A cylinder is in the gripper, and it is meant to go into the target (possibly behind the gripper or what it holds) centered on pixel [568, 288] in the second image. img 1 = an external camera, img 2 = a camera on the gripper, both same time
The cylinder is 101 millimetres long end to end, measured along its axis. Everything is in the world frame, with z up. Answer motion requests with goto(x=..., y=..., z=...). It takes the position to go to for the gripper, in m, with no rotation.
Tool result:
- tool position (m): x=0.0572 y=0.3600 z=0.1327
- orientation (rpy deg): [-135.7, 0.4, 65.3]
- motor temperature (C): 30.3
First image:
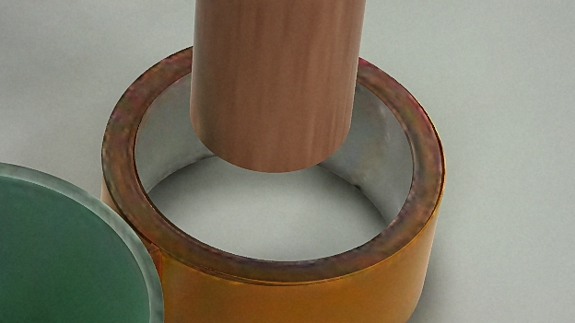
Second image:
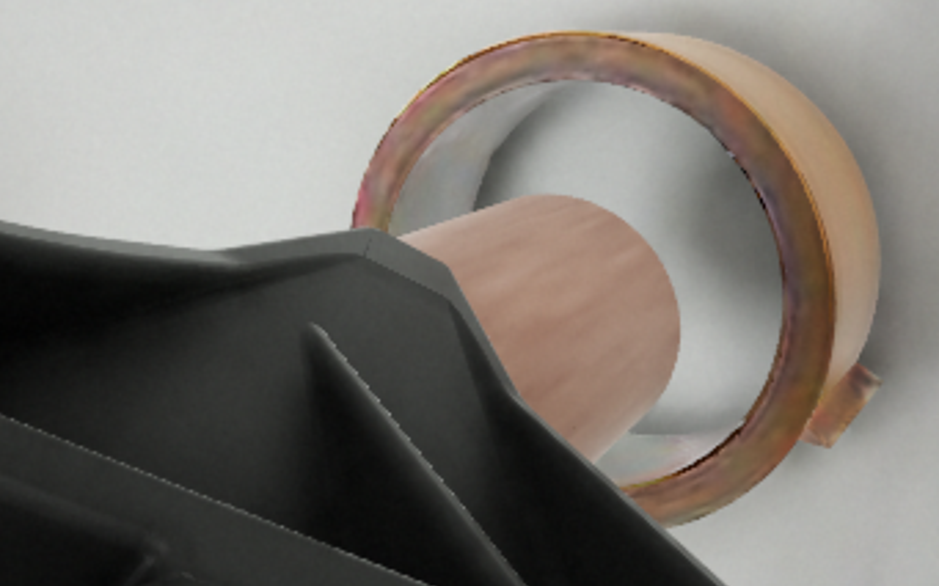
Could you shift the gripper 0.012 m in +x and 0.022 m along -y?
goto(x=0.0692, y=0.3380, z=0.1327)
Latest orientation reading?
[-135.7, 0.4, 65.3]
